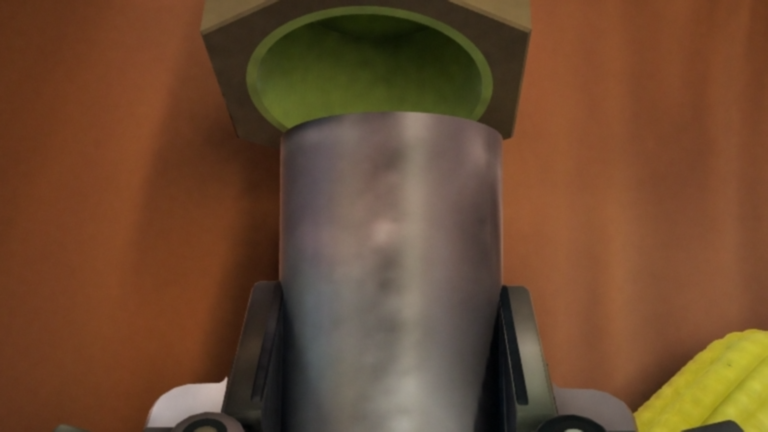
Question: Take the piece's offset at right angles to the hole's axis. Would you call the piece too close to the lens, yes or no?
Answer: No
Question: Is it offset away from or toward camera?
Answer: Away
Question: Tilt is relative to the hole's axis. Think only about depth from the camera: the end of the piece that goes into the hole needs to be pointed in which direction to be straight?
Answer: Away from the camera
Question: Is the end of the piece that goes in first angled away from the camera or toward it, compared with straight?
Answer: toward
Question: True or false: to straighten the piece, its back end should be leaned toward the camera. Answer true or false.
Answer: true
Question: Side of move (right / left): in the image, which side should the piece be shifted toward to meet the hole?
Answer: Left
